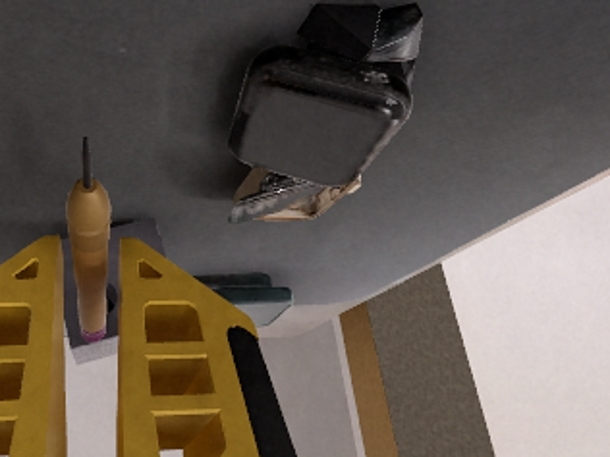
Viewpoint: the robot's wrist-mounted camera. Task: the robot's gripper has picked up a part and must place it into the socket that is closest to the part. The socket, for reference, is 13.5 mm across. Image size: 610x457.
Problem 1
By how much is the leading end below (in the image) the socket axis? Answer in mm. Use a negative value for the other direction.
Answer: 17

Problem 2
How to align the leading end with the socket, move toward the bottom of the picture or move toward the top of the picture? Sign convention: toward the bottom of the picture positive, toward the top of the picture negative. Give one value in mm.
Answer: -17

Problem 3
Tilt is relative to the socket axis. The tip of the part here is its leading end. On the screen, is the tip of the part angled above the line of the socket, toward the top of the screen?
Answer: No

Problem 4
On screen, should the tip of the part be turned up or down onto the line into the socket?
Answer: up

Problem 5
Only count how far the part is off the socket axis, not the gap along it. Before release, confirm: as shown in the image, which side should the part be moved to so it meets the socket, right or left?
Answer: Right

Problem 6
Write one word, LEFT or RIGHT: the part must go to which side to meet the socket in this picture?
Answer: RIGHT

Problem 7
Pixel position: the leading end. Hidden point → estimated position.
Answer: (93, 330)

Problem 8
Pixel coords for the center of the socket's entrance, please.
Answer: (99, 297)

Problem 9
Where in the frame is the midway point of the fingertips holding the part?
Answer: (90, 247)

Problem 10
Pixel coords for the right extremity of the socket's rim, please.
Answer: (117, 298)

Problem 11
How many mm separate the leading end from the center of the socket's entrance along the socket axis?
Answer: Hard to tell when looking along the axis: roughly 12 to 33 mm. A side view would help.

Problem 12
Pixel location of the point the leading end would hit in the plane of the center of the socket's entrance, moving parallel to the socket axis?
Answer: (94, 344)

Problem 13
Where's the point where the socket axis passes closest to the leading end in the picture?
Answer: (99, 276)

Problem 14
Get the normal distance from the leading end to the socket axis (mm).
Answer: 17 mm
